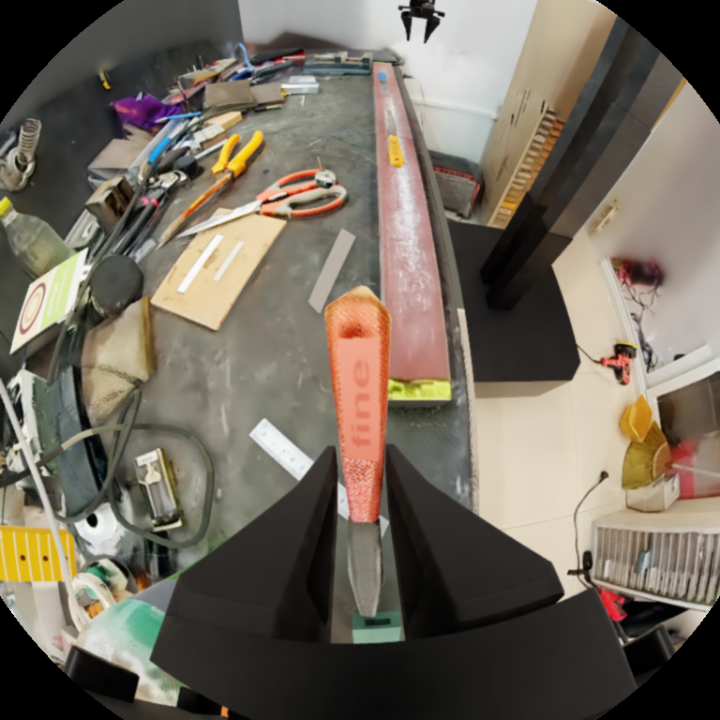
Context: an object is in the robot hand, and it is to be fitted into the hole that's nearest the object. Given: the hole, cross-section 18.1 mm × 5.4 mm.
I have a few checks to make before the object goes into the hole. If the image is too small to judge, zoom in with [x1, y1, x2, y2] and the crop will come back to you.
[330, 560, 430, 660]
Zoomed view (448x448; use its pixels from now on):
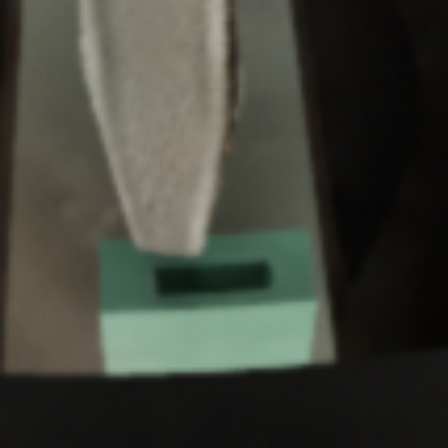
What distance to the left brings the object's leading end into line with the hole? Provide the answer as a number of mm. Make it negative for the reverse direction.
-6.3
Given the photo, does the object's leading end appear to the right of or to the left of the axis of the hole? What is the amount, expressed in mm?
6.3 mm left
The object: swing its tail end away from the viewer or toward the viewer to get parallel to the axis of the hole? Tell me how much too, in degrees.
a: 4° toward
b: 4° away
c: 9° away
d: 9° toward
b
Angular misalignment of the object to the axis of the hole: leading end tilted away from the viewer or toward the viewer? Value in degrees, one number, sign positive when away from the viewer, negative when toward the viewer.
4
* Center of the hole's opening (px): (212, 279)
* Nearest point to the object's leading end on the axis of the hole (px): (213, 230)
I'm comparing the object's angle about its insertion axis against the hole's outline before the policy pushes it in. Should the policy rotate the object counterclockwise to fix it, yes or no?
Yes.
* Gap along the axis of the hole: 16.1 mm
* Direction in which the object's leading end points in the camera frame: [0.03, 0.97, 0.25]
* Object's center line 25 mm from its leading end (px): (165, 172)
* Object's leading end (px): (168, 250)
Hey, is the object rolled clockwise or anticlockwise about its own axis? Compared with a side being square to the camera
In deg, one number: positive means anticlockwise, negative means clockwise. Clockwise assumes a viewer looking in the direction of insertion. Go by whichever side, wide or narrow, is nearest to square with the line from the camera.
-11
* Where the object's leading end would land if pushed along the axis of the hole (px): (169, 298)
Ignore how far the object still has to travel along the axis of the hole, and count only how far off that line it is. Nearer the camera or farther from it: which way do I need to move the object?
Farther from it.
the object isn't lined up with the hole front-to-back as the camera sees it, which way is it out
forward, toward the camera
